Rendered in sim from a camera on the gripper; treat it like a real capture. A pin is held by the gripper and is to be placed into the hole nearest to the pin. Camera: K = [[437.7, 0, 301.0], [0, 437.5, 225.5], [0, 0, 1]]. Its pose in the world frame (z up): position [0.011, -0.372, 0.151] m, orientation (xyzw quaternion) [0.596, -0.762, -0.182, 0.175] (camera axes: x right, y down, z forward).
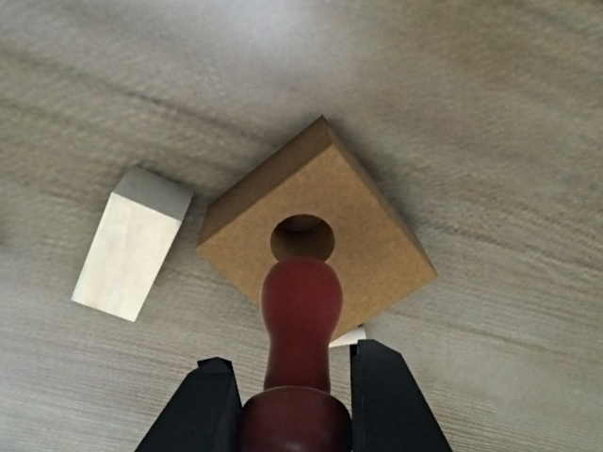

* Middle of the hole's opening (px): (302, 243)
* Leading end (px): (302, 281)
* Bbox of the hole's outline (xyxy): [270, 214, 334, 269]
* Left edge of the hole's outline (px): (270, 246)
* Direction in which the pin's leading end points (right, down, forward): [0.04, -0.67, 0.75]
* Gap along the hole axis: 38.3 mm
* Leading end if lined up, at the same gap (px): (308, 303)
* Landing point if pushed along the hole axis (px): (297, 222)
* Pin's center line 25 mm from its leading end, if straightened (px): (307, 336)
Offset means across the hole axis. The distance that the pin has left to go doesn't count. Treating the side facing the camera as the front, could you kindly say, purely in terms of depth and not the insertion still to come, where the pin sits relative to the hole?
In front of it
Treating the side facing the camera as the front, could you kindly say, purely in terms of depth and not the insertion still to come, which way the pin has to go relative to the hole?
Toward the back
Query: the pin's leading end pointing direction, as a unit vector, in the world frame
[0.19, -0.14, -0.97]
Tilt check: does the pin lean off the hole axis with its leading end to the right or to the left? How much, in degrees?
6° right
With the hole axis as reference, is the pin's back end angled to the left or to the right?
Left
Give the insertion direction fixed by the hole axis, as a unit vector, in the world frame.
[0.00, 0.00, -1.00]
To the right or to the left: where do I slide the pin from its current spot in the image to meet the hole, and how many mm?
To the right, 1.4 mm
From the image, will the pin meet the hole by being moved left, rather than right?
No
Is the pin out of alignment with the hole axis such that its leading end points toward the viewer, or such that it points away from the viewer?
Toward
